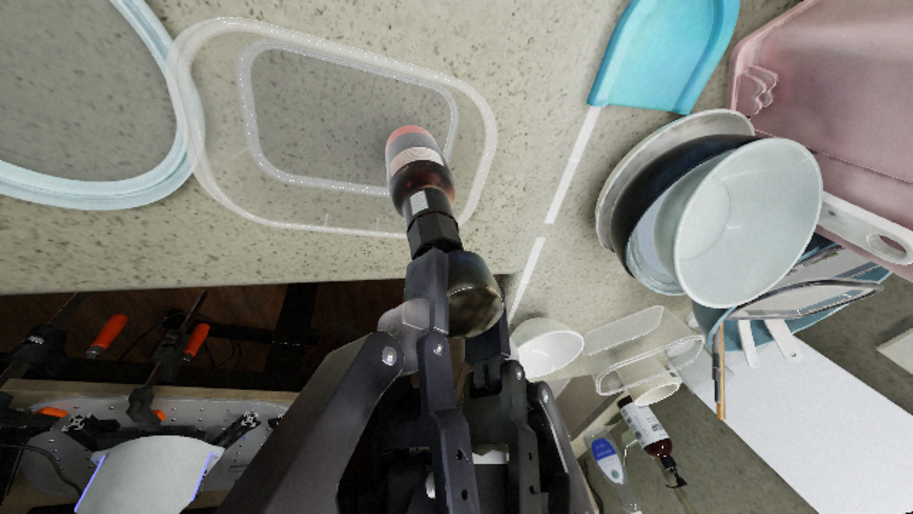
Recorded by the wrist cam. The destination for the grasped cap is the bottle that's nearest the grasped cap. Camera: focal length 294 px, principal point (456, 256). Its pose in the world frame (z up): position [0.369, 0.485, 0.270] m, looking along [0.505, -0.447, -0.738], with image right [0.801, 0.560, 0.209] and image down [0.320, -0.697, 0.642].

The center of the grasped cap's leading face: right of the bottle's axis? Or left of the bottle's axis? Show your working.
Leading end at (454, 277), bottle at (439, 258)
Gap along the axis ≈ 11.9 mm
Pushed straight on, it lands at (450, 261)
Its miss has a component of 9.2 px right
Scale that way ≈ 1.94 px/mm
Offset = 9.2 / 1.94 = 4.7 mm
So: right
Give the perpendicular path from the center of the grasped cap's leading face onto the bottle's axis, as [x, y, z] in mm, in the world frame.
[-6.3, -0.4, 0.0]
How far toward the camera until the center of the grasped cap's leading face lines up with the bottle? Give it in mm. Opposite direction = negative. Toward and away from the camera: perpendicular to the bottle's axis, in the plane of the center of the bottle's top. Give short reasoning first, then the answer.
Leading end at (454, 277), bottle at (439, 258)
Gap along the axis ≈ 11.9 mm
Pushed straight on, it lands at (450, 261)
Its miss has a component of 5.9 px away from the camera
Scale that way ≈ 1.43 px/mm
Offset = 5.9 / 1.43 = 4.1 mm
So: 4.1
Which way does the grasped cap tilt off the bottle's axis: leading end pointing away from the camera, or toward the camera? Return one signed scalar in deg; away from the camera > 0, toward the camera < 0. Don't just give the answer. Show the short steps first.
If it were straight, the grasped cap would be seen about 46° from end-on
It's seen about 44° from end-on
Its tail end leans 46 - 44 = 2° toward the camera, so its leading end points away from the camera
So: 2
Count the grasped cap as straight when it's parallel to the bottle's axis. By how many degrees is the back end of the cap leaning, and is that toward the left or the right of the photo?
4°, toward the right.
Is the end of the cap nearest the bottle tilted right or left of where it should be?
left
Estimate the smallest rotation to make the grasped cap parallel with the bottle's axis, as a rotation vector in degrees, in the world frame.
[4, -1, 0]
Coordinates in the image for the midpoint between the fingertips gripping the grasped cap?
(457, 274)
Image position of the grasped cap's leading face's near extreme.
(447, 251)
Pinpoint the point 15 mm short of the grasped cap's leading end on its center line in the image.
(463, 299)
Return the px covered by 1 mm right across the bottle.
2.0
